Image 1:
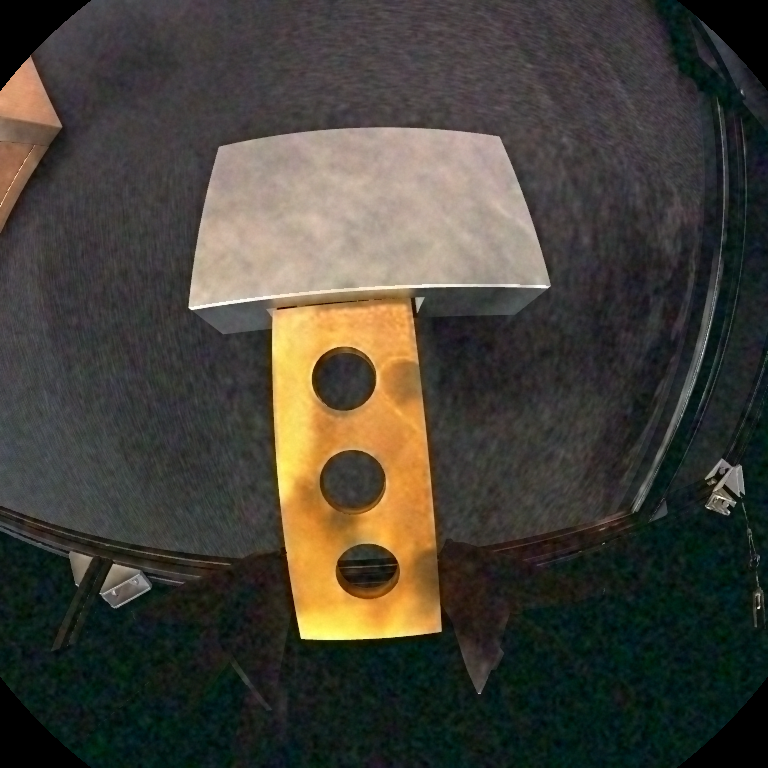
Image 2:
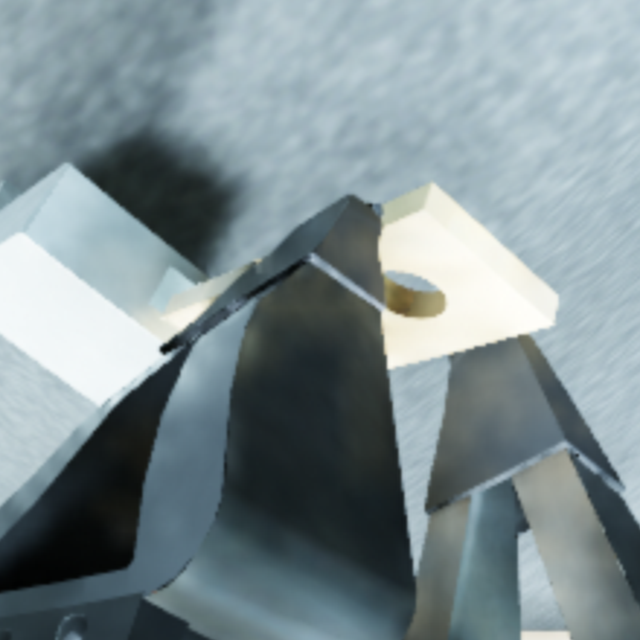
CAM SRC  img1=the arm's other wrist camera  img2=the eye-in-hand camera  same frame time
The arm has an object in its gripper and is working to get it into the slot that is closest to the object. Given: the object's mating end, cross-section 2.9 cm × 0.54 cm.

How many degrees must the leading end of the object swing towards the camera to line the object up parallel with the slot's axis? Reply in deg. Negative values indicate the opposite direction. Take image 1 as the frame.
0
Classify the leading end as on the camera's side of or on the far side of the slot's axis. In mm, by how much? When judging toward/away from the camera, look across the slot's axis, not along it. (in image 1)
3 mm to the camera's side
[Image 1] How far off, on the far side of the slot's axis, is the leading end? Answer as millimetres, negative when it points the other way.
-3
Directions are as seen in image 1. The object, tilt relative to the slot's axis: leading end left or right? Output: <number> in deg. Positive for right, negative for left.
0
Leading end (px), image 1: (341, 306)
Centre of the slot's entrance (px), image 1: (345, 309)
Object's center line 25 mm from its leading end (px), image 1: (349, 427)
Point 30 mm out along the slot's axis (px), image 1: (356, 450)
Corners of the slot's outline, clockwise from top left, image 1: (265, 309), (424, 297), (417, 312), (276, 323)
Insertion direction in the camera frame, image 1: [-0.09, -0.99, 0.14]
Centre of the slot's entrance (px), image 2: (223, 333)
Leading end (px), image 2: (221, 347)
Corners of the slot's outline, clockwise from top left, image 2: (170, 265), (293, 359), (276, 397), (149, 303)
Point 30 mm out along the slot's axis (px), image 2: (318, 302)
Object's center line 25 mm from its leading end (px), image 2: (300, 323)
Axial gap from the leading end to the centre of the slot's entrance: 0 mm
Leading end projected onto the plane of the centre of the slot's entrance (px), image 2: (220, 347)
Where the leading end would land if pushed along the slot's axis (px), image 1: (341, 305)
